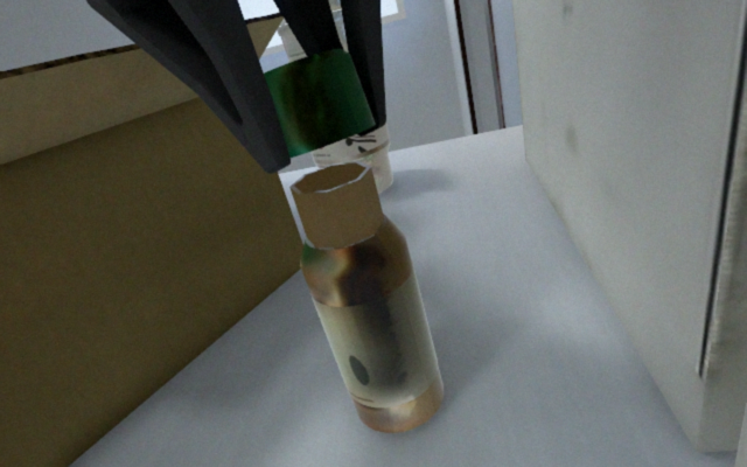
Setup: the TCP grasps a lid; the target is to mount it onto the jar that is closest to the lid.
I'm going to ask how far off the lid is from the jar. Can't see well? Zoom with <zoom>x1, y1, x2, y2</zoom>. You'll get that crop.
<zoom>230, 30, 440, 240</zoom>
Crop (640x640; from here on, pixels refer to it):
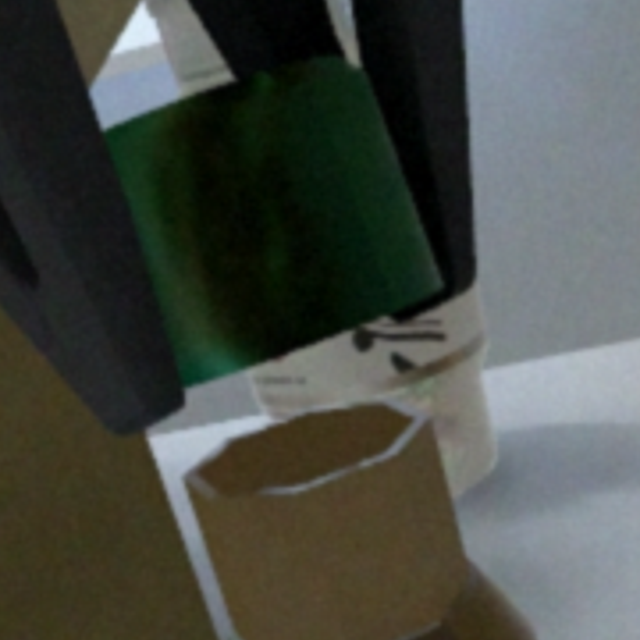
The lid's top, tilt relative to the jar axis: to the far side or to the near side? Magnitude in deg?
far side, 9°
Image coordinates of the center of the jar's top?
[304, 444]
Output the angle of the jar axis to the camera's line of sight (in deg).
73°
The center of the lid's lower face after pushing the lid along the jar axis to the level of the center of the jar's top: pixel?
[322, 448]
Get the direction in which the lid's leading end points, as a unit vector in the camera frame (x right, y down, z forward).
[0.33, 0.90, 0.28]
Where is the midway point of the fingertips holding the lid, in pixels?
[302, 362]
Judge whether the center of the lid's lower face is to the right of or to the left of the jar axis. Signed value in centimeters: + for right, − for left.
0.2
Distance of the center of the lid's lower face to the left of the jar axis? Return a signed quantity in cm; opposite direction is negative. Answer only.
-0.2
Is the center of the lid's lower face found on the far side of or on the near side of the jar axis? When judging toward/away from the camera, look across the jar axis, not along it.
near side
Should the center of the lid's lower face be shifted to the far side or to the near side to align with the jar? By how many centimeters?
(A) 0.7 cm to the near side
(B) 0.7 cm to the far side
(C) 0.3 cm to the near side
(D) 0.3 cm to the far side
D
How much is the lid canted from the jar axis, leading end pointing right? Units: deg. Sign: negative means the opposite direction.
4
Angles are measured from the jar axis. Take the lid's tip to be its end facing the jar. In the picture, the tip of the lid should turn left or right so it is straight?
left
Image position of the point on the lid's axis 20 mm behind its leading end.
[214, 139]
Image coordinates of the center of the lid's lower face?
[290, 341]
